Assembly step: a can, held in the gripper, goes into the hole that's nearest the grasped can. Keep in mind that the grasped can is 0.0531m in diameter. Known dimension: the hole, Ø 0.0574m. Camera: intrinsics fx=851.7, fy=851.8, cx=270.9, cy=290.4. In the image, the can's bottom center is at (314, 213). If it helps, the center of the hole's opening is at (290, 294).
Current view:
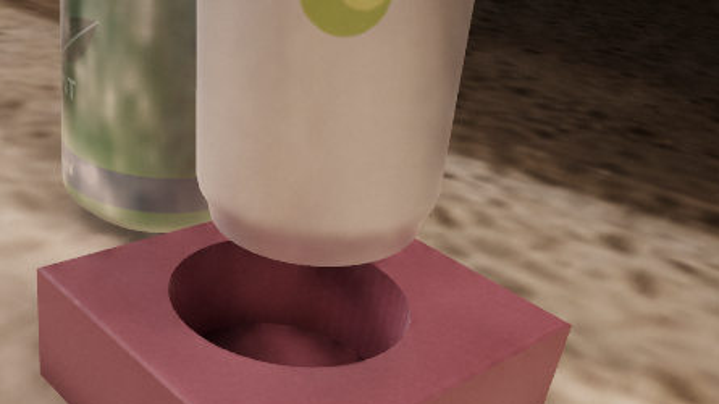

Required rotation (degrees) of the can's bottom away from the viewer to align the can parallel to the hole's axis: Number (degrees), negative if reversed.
-3
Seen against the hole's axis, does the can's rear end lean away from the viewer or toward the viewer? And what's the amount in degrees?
3 degrees toward
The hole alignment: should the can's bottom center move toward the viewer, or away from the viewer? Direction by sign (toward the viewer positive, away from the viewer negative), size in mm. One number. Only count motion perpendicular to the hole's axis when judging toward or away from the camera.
1.4
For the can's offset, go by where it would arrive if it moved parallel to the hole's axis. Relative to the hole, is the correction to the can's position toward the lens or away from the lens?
Toward the lens
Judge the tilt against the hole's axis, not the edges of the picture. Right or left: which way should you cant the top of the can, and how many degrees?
Right, 3 degrees
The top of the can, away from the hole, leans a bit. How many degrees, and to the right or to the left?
3° to the left
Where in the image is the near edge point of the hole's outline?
(278, 364)
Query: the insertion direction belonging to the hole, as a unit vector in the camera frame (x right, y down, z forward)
[-0.11, 0.85, 0.51]
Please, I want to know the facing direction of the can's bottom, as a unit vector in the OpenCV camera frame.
[-0.05, 0.83, 0.55]
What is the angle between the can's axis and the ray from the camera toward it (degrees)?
62
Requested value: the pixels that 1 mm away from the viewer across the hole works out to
2.2
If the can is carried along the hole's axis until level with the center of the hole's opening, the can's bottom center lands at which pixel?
(302, 293)
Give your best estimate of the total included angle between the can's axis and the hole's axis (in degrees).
4
